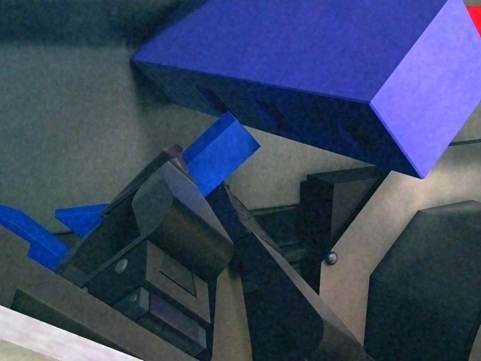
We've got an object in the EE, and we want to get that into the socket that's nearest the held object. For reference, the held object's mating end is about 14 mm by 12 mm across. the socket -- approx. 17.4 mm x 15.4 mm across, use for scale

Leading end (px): (244, 128)
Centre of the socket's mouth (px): (274, 117)
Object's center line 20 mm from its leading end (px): (203, 166)
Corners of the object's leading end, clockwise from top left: (227, 109), (252, 136), (261, 146), (235, 119)
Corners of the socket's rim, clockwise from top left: (248, 98), (273, 103), (300, 136), (275, 128)
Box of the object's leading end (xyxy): [227, 109, 261, 146]
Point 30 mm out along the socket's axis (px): (222, 181)
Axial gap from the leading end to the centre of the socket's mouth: 10.1 mm
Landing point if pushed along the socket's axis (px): (261, 106)
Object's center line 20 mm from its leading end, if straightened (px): (209, 171)
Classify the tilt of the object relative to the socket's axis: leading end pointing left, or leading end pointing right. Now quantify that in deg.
Right, 9°
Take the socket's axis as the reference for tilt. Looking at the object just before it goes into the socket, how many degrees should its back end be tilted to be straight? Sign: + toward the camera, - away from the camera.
+15°
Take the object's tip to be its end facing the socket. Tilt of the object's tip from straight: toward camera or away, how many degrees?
Toward, 15°
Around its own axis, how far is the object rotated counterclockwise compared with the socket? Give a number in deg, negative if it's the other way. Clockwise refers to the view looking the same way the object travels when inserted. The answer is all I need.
7
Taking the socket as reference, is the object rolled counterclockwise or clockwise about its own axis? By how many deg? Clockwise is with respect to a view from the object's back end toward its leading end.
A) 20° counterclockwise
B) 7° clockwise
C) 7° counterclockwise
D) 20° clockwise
C
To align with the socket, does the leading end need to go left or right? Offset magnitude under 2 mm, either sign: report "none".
Right
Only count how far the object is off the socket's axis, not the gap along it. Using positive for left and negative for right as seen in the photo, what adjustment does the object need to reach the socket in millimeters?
-5.9 mm
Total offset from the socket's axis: 5.9 mm
